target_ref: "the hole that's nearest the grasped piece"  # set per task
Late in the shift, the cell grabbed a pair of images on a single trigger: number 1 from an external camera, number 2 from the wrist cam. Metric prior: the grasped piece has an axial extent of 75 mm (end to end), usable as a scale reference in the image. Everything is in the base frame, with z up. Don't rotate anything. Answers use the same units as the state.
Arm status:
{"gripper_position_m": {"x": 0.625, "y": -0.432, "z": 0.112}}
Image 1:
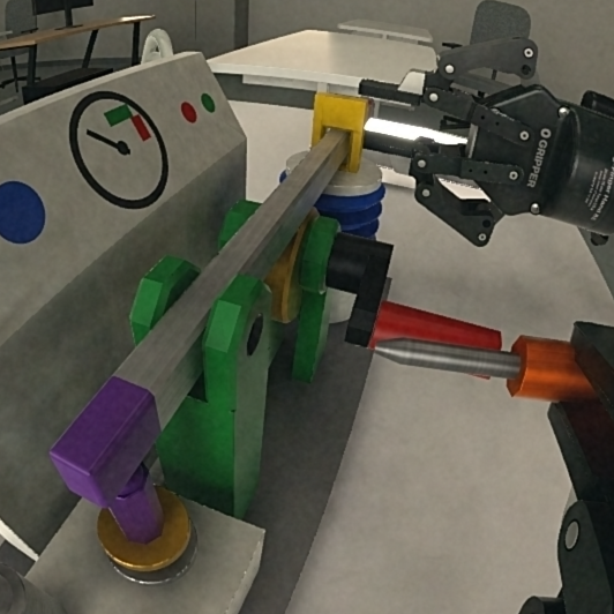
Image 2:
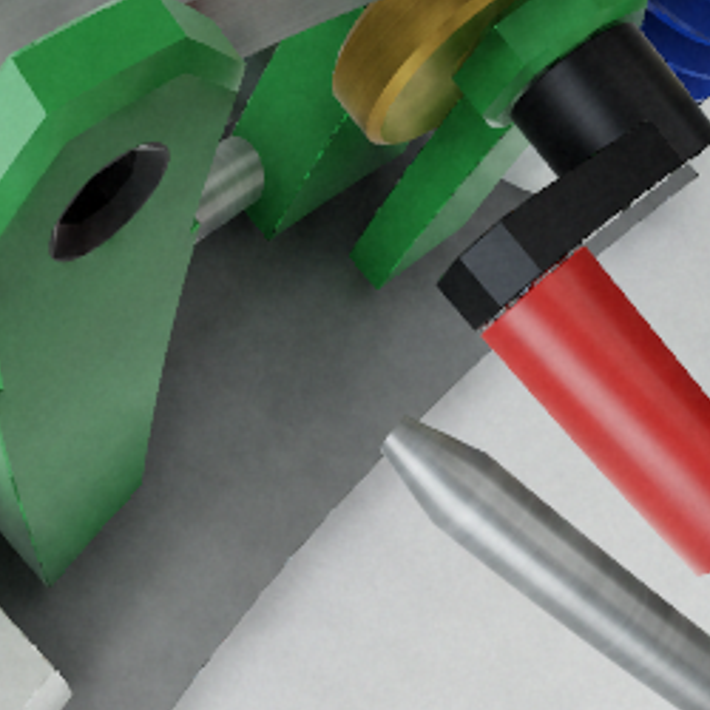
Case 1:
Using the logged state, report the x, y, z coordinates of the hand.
{"x": 0.625, "y": -0.432, "z": 0.112}
